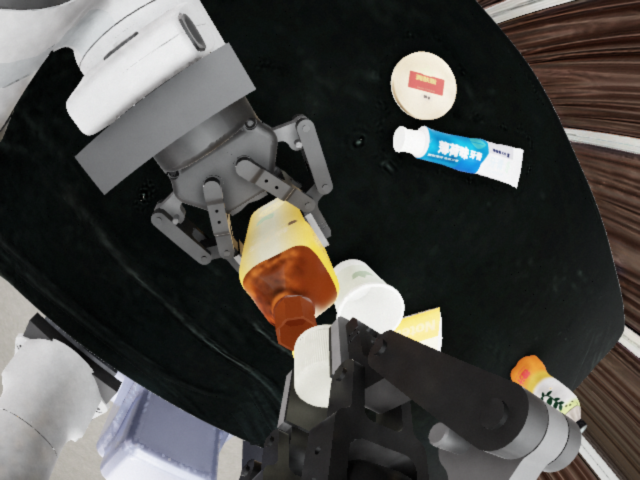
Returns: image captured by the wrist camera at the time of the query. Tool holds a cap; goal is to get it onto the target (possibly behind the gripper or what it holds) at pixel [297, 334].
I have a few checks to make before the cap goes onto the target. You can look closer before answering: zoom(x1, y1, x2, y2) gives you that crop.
zoom(250, 260, 380, 390)
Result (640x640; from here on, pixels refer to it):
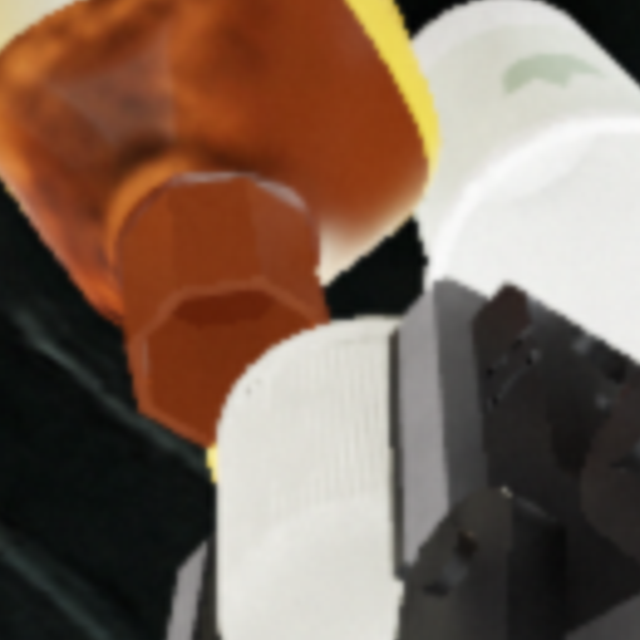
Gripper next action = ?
Swing the cap's rear end 5 deg to the right, pivoting on its leading end. Move the cap 12 mm to the left and 3 mm further from the camera. Then slide it straight on.
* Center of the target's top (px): (233, 365)
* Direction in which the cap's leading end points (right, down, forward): [-0.06, -0.34, 0.94]
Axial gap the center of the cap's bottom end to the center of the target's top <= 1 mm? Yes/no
No
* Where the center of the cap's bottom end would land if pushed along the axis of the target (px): (340, 322)
